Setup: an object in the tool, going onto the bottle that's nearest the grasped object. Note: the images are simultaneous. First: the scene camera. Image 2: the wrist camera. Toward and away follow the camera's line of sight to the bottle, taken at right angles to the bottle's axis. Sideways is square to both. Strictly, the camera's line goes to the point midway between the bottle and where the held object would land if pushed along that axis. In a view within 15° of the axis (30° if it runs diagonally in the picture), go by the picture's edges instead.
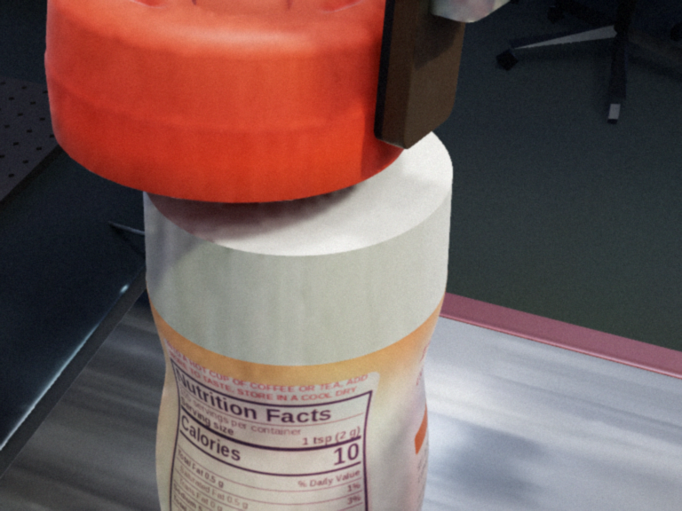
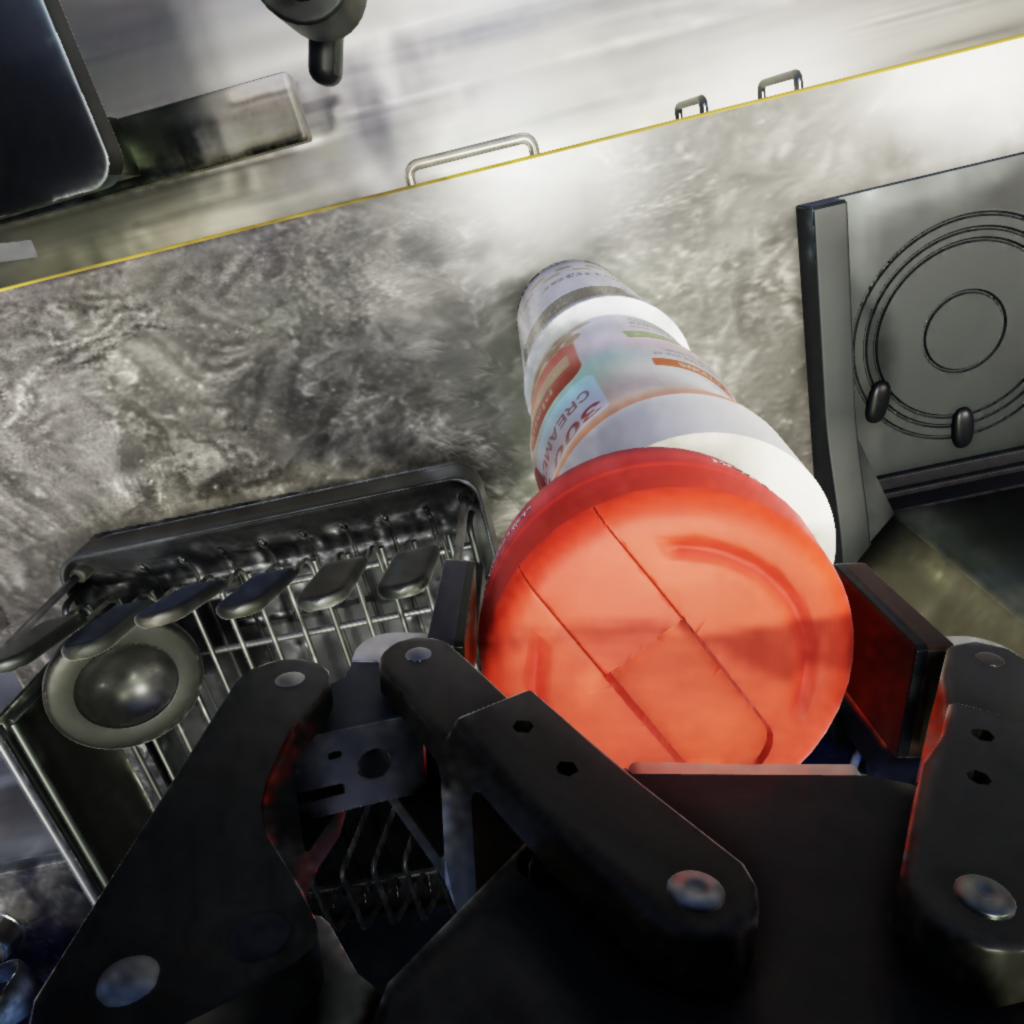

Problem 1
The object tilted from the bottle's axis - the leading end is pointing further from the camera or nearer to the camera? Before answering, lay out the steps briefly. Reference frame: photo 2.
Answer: Leading end at [643, 607]
30 mm back along its center line: [669, 674]
If it were straight, that would be at [671, 687]
The difference has a component of 12.2 px nearer to the camera
At about 4.26 px/mm, that's 12.2 / 4.26 = 2.9 mm
Its back end leans asin(2.9 / 30) = 6° that way, so its leading end points further from the camera
So: further
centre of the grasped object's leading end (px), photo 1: [234, 121]
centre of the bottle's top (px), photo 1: [299, 162]
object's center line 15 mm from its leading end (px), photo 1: [236, 55]
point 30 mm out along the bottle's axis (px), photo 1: [302, 36]
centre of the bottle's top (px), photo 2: [695, 569]
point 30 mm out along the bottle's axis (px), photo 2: [731, 640]
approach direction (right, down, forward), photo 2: [-0.01, -0.40, 0.92]
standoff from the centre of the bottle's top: 8.1 mm
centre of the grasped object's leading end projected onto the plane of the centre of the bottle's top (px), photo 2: [637, 589]
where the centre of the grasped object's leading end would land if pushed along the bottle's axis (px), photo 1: [235, 153]

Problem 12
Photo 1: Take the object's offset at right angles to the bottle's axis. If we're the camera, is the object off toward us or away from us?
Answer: away from us

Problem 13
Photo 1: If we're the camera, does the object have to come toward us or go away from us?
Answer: toward us
